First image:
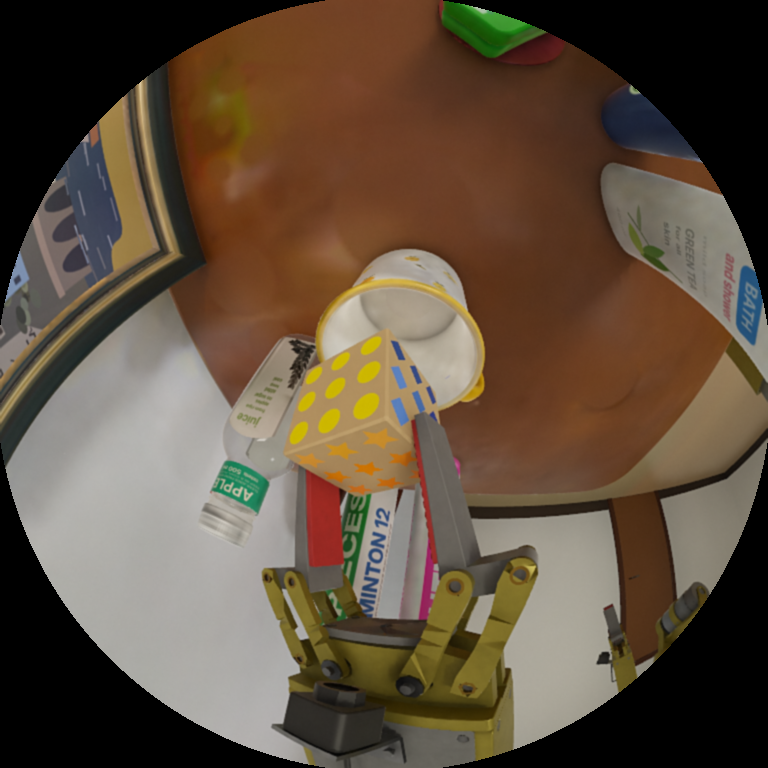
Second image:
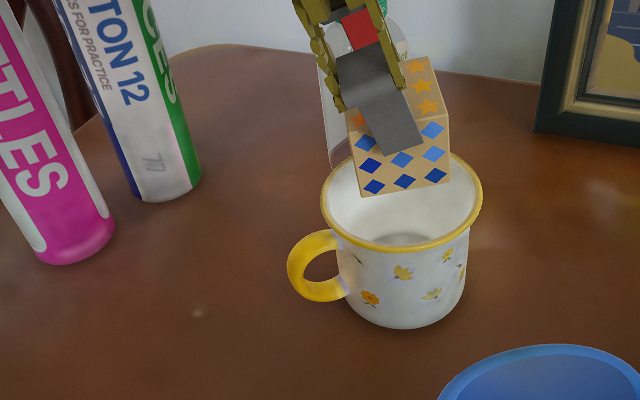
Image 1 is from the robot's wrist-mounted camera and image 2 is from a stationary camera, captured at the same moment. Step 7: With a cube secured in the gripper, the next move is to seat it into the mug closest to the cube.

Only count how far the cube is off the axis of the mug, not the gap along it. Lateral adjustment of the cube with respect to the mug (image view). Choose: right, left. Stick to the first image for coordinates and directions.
Right
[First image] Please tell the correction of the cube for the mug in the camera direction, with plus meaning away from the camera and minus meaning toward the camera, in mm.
-8.0 mm
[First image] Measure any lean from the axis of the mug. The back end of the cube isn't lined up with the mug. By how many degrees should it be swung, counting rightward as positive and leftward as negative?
-8°
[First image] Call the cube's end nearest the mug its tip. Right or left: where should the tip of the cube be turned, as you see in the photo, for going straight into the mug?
right
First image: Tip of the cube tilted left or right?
Left
